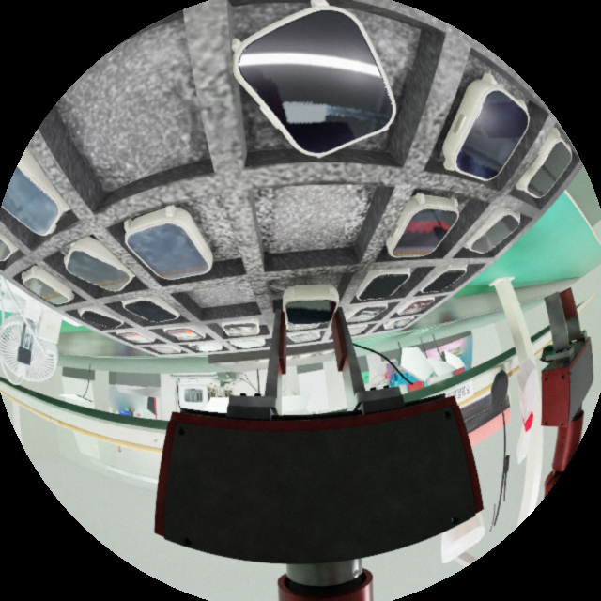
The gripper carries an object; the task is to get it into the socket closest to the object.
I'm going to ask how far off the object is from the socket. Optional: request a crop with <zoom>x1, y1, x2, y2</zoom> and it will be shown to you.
<zoom>230, 190, 420, 380</zoom>
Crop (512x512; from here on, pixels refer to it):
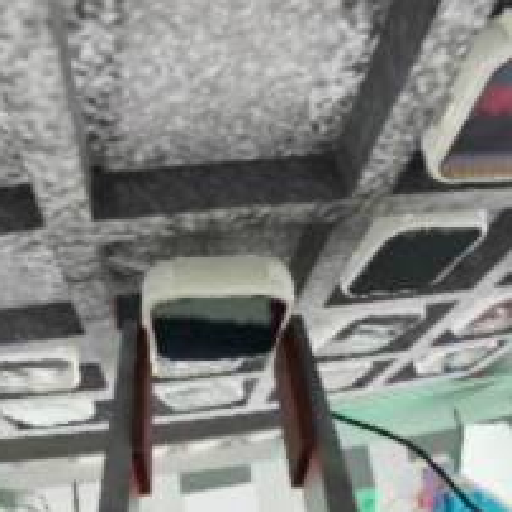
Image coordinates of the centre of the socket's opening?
[211, 283]
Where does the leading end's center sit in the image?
[214, 292]
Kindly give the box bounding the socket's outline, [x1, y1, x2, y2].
[94, 220, 337, 331]
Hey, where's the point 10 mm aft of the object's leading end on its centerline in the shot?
[216, 325]
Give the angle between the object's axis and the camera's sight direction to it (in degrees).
63.5°
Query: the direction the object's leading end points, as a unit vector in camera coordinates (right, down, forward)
[-0.03, -0.90, 0.44]
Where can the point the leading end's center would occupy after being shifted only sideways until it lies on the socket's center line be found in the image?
[213, 291]
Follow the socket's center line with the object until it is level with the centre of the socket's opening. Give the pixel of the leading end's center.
[213, 283]
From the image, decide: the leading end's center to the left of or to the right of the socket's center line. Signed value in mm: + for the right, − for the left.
0
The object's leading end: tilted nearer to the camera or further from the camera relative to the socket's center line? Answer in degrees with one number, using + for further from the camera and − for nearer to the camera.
3.0
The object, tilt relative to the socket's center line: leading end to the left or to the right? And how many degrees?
right, 5.5°
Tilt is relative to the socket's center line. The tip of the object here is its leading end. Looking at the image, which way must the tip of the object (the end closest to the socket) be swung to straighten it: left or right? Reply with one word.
left
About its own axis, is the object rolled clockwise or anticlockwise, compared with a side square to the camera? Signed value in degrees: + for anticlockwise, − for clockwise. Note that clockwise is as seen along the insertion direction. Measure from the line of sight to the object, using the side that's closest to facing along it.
-3.3
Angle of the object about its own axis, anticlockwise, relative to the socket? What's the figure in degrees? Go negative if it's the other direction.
1.8
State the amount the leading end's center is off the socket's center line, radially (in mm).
1 mm
